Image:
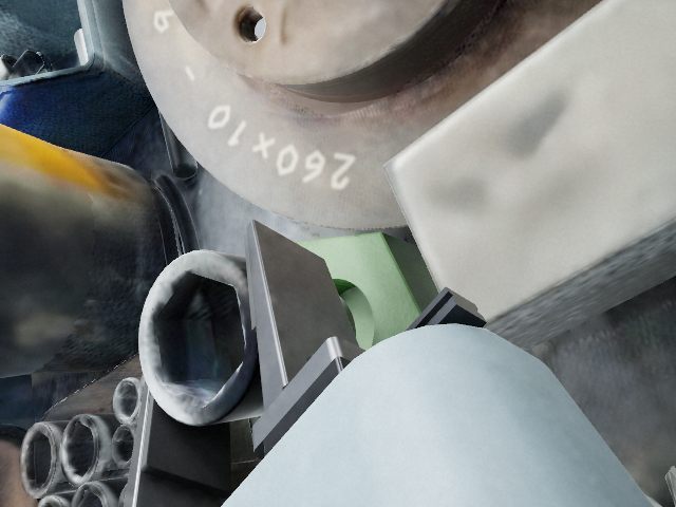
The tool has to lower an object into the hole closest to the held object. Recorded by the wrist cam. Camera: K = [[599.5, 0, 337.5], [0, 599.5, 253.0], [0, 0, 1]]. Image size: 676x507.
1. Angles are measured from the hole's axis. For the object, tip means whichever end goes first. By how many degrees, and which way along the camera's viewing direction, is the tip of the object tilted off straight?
3° away from the camera

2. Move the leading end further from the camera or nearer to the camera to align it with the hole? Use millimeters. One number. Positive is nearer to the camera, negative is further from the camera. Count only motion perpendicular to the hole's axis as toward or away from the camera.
-5.7

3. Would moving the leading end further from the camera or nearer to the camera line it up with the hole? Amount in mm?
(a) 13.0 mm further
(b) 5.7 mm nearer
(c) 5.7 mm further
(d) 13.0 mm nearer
c

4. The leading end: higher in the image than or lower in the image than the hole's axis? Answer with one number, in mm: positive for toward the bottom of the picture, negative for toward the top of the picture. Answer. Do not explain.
+3.4

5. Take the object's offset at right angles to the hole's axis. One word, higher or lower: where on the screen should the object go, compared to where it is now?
higher

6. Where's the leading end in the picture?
(315, 335)

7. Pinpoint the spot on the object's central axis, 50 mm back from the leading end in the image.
(226, 336)

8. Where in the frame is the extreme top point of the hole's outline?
(337, 278)

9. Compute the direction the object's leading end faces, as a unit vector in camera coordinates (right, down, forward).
[0.55, 0.11, 0.83]

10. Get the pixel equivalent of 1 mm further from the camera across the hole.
1.9

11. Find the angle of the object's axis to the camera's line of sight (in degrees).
35°

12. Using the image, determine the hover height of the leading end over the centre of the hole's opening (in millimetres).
17.1 mm

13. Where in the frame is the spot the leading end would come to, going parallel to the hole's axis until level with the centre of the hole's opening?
(341, 338)
